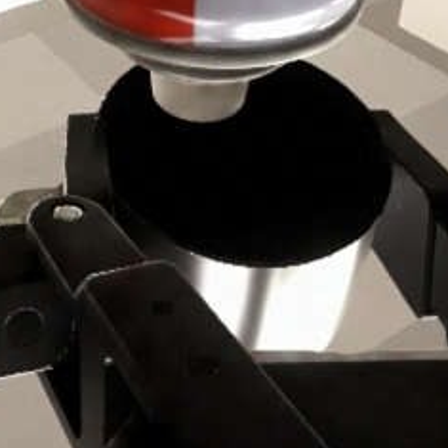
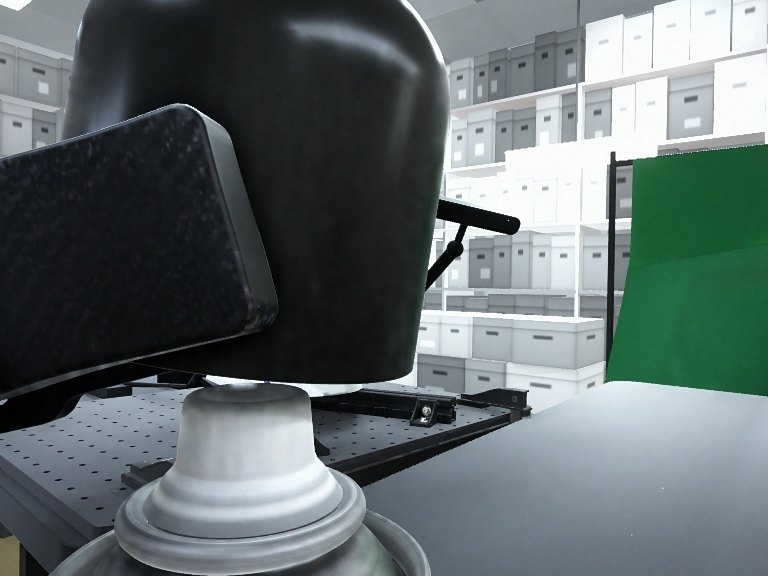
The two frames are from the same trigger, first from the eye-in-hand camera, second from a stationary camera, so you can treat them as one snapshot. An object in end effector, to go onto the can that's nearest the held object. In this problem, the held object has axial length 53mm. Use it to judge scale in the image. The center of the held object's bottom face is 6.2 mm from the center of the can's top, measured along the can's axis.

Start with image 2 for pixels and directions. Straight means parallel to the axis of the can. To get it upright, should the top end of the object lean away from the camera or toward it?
away
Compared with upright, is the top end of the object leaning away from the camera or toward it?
toward
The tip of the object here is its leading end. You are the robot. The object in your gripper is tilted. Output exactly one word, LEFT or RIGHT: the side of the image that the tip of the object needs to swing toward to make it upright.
RIGHT
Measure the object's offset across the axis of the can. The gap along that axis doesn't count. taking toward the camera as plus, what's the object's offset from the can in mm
-8.1 mm
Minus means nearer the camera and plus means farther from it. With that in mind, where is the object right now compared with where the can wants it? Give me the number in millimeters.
+8.1 mm
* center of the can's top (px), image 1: (198, 95)
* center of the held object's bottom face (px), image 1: (238, 137)
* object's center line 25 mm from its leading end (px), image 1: (225, 222)
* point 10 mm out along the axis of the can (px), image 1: (195, 138)
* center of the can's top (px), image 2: (248, 391)
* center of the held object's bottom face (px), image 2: (237, 340)
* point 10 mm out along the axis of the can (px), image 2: (249, 318)
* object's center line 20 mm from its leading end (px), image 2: (258, 206)
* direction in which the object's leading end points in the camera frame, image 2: [-0.16, 0.99, 0.02]
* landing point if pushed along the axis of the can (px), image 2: (237, 381)
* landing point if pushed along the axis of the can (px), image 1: (241, 110)
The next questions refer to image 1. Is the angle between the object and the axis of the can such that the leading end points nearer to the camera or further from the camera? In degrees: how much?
nearer, 8 deg
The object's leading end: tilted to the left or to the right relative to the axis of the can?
right
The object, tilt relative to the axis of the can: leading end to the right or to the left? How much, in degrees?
right, 2 deg
